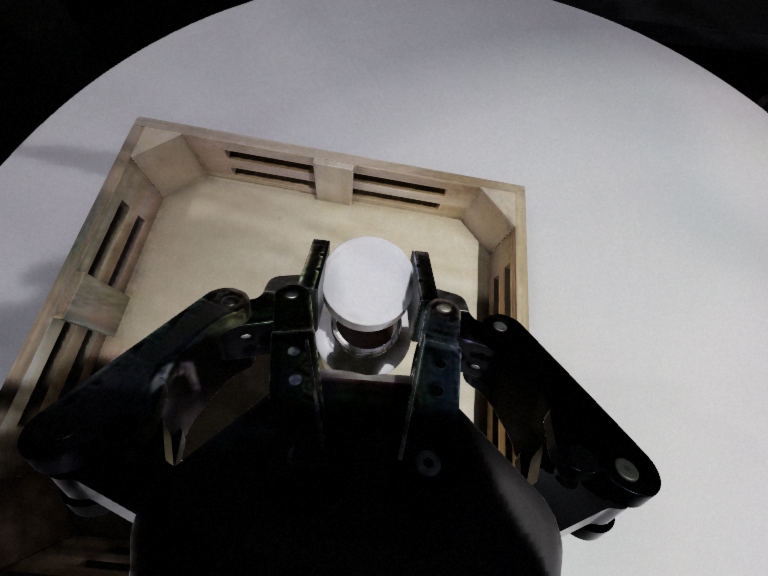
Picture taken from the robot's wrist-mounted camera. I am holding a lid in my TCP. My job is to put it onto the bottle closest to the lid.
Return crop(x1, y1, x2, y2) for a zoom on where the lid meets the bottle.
crop(270, 220, 450, 400)
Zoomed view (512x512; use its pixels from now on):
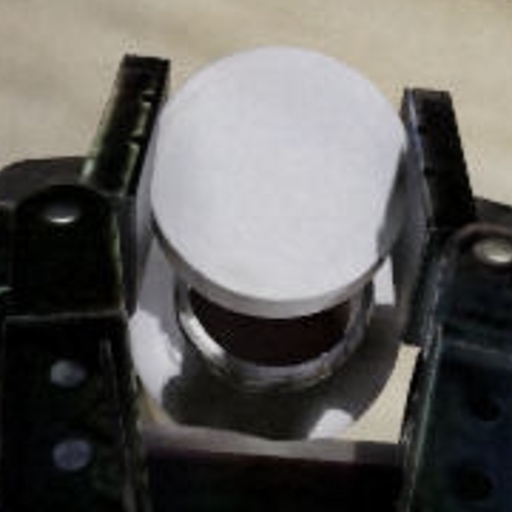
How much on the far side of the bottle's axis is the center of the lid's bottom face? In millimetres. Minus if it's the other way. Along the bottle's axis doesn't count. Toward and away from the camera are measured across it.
7
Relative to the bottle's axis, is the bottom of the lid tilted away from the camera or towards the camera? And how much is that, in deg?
away, 2 degrees
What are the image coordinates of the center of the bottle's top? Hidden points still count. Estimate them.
(277, 278)
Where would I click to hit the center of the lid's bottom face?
(277, 191)
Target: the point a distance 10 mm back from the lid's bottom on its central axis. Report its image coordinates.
(281, 169)
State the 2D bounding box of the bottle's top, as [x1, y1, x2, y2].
[177, 184, 374, 378]
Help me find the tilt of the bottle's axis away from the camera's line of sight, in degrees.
15 degrees
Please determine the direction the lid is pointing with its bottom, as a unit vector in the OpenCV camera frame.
[-0.11, 0.31, 0.94]
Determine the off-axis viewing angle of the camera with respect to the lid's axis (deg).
19 degrees
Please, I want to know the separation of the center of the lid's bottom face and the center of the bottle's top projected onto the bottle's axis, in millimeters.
23 mm
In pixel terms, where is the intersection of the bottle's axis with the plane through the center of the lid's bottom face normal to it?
(287, 239)
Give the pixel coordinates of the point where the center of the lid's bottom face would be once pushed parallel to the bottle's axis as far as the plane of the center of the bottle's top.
(268, 235)
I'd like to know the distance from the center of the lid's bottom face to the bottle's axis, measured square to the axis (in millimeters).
8 mm
